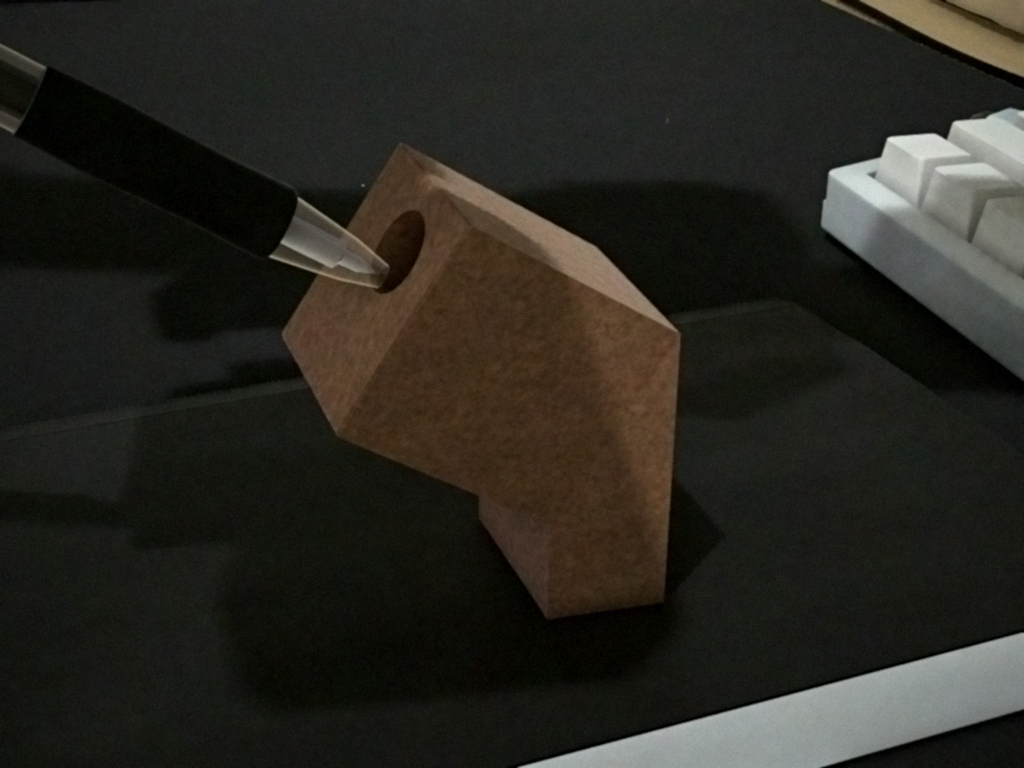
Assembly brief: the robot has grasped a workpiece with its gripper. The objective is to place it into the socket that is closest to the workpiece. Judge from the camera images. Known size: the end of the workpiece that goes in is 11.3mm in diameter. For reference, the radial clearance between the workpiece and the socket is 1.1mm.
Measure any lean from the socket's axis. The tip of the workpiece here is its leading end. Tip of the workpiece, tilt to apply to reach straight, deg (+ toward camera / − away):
-10°
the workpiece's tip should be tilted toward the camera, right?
no
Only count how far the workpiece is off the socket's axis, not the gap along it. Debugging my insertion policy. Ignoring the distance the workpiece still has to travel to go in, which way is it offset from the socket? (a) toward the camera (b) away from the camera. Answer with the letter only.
a
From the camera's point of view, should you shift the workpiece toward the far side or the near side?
The far side
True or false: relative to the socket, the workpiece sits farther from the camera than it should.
False
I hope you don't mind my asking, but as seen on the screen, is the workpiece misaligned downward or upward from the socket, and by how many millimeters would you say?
Downward, 4 mm
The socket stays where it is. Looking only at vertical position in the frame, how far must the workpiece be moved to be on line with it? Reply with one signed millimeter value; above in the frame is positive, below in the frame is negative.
+4 mm
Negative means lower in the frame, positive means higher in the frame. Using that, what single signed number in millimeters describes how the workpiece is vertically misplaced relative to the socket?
-4 mm
